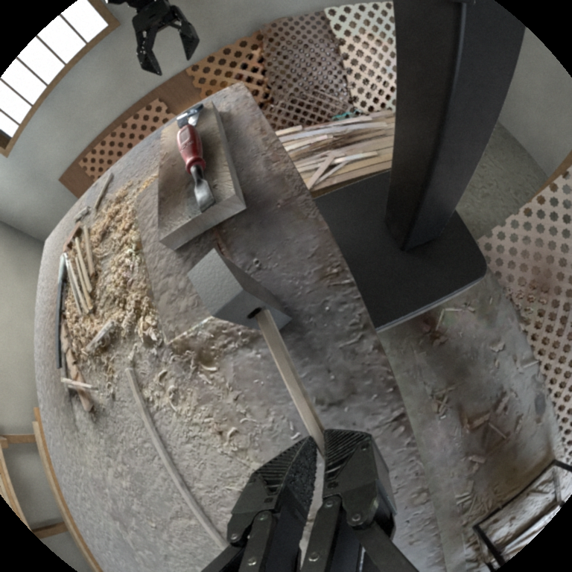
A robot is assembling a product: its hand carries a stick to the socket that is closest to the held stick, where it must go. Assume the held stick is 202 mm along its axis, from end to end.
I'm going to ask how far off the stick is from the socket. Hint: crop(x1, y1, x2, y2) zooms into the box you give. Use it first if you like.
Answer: crop(210, 290, 310, 390)
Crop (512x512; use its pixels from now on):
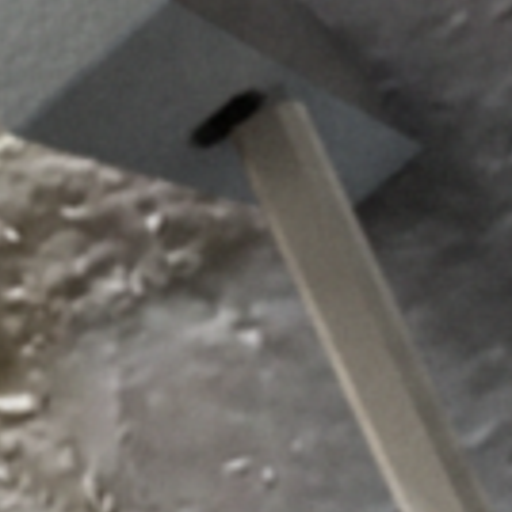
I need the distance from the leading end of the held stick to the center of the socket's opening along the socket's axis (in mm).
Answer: 2.7
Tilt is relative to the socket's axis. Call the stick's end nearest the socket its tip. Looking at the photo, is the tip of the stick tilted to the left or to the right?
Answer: To the right.
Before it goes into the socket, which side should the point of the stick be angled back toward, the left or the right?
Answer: It should be angled back toward the left.
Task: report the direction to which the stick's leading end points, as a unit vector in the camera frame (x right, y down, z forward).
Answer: [-0.42, -0.85, 0.31]
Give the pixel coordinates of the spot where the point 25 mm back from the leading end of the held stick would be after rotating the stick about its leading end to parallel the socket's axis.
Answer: (373, 258)
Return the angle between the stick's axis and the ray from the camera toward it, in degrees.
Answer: 75
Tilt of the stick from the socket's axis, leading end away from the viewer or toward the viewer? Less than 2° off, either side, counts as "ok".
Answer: Toward
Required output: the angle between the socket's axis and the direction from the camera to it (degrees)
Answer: 68
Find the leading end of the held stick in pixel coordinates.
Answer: (266, 119)
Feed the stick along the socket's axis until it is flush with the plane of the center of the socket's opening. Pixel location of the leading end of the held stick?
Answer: (255, 105)
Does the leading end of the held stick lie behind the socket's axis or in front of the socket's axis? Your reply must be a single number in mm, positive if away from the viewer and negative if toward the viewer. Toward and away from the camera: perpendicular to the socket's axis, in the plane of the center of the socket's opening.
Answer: 2.0
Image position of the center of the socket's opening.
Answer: (227, 119)
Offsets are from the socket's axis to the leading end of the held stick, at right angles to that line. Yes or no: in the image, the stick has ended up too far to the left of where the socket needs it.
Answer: No
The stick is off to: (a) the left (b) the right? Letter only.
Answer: b
